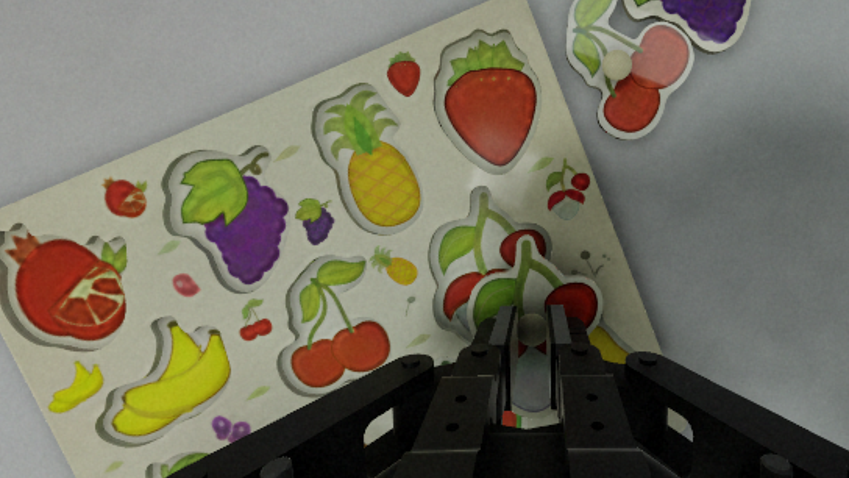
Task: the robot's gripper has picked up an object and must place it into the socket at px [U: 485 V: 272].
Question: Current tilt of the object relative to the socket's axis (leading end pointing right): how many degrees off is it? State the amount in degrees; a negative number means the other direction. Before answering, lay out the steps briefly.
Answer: Leading end at (529, 327)
10 mm back along its center line: (528, 336)
If it were straight, that would be at (528, 336)
The difference has a component of 0.1 px right
At about 2.5 px/mm, that's 0.1 / 2.5 = 0.0 mm
Its rear end leans asin(0.0 / 10) = 0° that way
=> 0
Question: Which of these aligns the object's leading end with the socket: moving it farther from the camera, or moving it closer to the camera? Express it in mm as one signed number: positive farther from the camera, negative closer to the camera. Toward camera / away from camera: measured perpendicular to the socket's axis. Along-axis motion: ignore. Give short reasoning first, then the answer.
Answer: Leading end at (529, 327), socket at (485, 272)
Gap along the axis ≈ 18.8 mm
Pushed straight in, it lands at (530, 312)
Its miss has a component of 25.5 px farther from the camera
Scale that way ≈ 2.08 px/mm
Offset = 25.5 / 2.08 = 12.3 mm
=> -12.3
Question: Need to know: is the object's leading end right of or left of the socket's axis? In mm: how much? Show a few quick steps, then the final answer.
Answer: Leading end at (529, 327), socket at (485, 272)
Gap along the axis ≈ 18.8 mm
Pushed straight in, it lands at (530, 312)
Its miss has a component of 55.2 px right
Scale that way ≈ 2.12 px/mm
Offset = 55.2 / 2.12 = 26.0 mm
=> right, 26.0 mm
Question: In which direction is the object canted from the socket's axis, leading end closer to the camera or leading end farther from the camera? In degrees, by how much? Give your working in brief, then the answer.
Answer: Leading end at (529, 327)
10 mm back along its center line: (528, 336)
If it were straight, that would be at (528, 336)
The difference has a component of 0.1 px closer to the camera
At about 2.44 px/mm, that's 0.1 / 2.44 = 0.0 mm
Its rear end leans asin(0.0 / 10) = 0° that way
=> 0°
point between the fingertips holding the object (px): (531, 336)
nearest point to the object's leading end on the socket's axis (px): (478, 281)
